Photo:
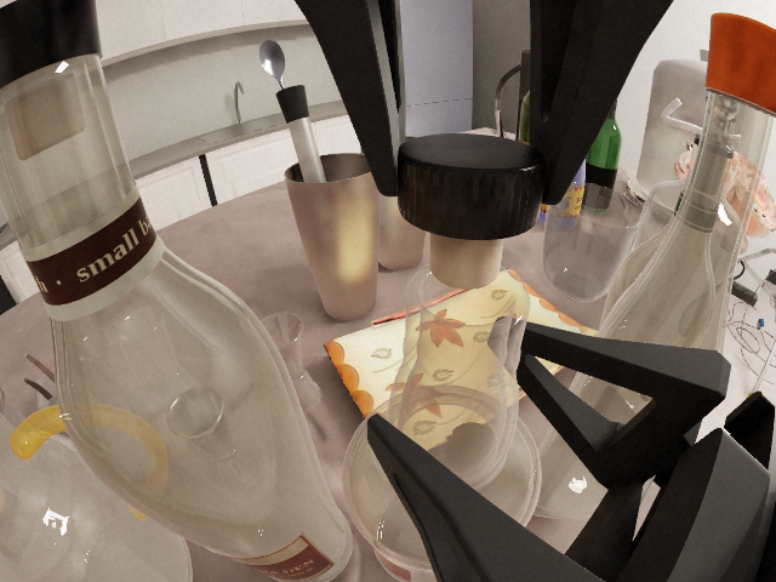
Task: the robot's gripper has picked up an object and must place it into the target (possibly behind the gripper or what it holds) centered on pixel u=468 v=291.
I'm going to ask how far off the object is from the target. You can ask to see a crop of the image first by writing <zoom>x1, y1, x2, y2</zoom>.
<zoom>280, 110, 550, 380</zoom>
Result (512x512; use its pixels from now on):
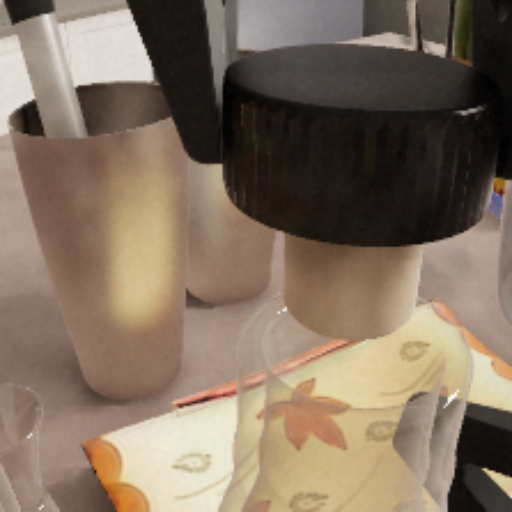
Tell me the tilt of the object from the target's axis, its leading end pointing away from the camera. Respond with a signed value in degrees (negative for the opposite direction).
-1
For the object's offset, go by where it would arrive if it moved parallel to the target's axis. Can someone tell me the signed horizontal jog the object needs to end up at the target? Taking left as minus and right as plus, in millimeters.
+1.4 mm
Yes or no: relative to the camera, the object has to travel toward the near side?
No
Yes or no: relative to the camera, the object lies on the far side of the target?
No
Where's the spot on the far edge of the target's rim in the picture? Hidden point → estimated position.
[361, 293]
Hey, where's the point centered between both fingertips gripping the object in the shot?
[358, 147]
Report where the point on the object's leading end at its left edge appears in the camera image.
[283, 298]
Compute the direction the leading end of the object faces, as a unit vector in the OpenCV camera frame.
[0.05, 0.80, 0.60]
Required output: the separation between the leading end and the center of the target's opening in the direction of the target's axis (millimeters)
6.9
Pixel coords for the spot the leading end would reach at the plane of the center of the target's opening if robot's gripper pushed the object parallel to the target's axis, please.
[344, 352]
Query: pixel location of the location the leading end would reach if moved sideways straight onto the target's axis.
[361, 297]
